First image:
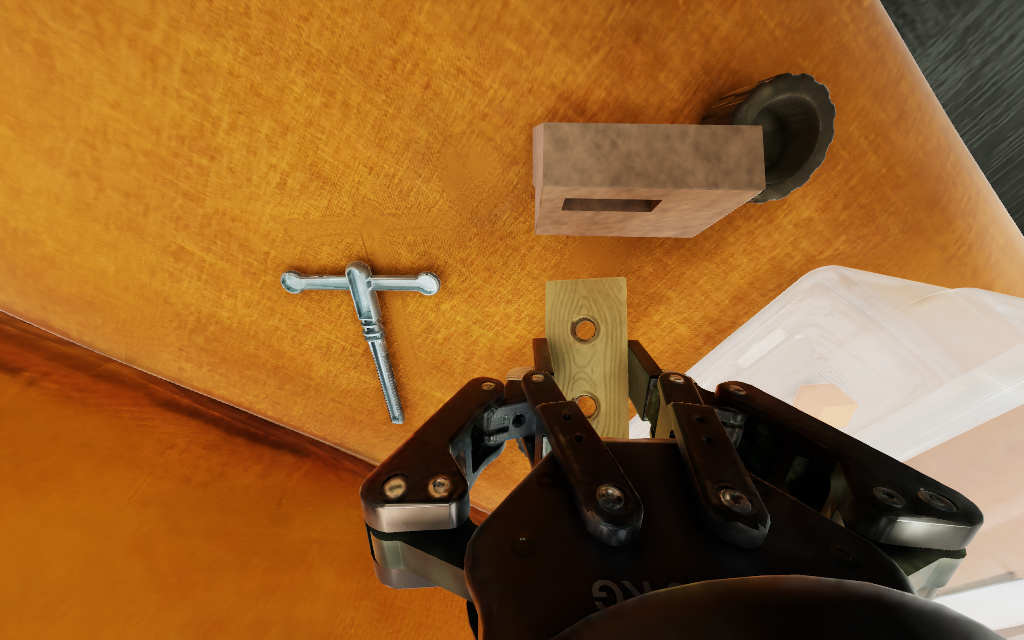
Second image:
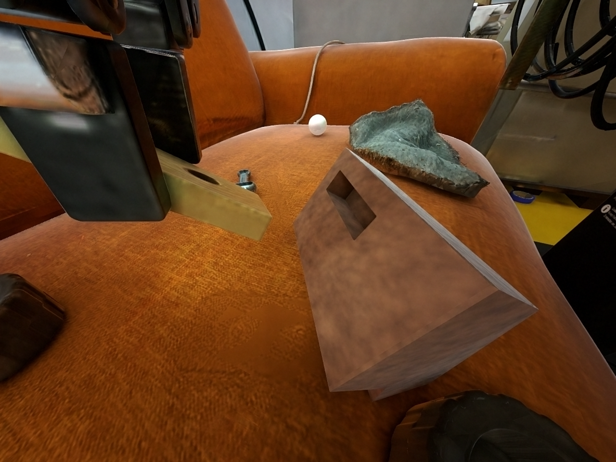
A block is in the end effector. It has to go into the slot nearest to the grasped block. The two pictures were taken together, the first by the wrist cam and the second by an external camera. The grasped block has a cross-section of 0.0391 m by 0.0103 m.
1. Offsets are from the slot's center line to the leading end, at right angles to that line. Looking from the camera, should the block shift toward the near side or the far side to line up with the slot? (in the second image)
Near side
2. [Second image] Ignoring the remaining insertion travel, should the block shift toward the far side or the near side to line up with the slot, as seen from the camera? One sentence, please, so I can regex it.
It should shift toward the near side.
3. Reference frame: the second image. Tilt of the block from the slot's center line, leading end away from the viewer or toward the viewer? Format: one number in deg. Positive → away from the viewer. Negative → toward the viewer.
+1
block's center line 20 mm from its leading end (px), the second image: (212, 195)
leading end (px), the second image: (259, 214)
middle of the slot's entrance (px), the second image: (345, 200)
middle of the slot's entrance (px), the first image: (609, 205)
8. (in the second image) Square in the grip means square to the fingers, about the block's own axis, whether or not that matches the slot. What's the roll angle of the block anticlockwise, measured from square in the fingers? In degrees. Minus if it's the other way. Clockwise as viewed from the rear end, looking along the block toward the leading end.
+18
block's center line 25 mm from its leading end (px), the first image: (585, 330)
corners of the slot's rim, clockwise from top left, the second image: (340, 169), (376, 216), (353, 241), (325, 189)
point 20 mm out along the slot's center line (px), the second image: (307, 179)
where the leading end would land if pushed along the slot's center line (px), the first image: (585, 227)
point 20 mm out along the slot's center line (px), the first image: (609, 249)
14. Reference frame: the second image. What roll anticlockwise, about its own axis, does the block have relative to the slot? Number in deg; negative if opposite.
+18
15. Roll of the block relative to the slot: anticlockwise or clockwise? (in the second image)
anticlockwise
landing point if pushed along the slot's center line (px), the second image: (311, 234)
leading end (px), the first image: (585, 280)
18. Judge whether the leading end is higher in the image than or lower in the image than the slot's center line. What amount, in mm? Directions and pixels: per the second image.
21.3 mm lower
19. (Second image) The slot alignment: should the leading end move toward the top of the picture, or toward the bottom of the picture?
up
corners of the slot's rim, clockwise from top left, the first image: (564, 198), (662, 199), (650, 212), (561, 210)
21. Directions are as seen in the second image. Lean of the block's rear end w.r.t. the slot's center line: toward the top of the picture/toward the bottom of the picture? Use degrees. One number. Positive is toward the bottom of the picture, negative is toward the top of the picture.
-1
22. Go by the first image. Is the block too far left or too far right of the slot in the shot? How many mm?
Left, 11.1 mm
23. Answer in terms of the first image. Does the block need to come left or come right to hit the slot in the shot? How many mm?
Right, 11.1 mm
